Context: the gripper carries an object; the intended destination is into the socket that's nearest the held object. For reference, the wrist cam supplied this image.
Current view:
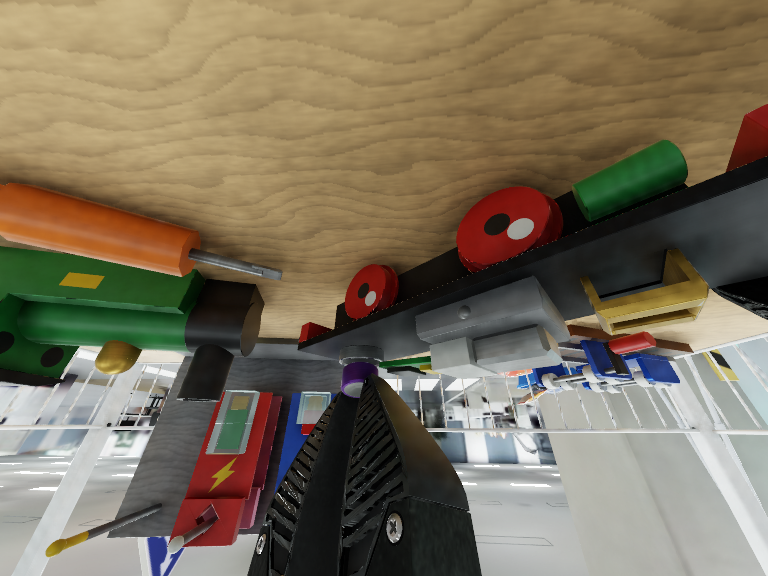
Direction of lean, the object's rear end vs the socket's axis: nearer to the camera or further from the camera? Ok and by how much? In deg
nearer, 19°

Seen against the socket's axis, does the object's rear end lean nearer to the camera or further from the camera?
nearer
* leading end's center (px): (360, 370)
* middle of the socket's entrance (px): (361, 362)
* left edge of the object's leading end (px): (342, 370)
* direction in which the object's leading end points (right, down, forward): [-0.03, -0.65, 0.76]
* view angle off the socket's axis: 77°
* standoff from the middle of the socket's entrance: 0.0038 m
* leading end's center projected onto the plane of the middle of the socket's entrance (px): (361, 362)
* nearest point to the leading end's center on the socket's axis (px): (361, 370)
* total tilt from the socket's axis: 19°
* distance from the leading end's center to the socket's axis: 0.0003 m
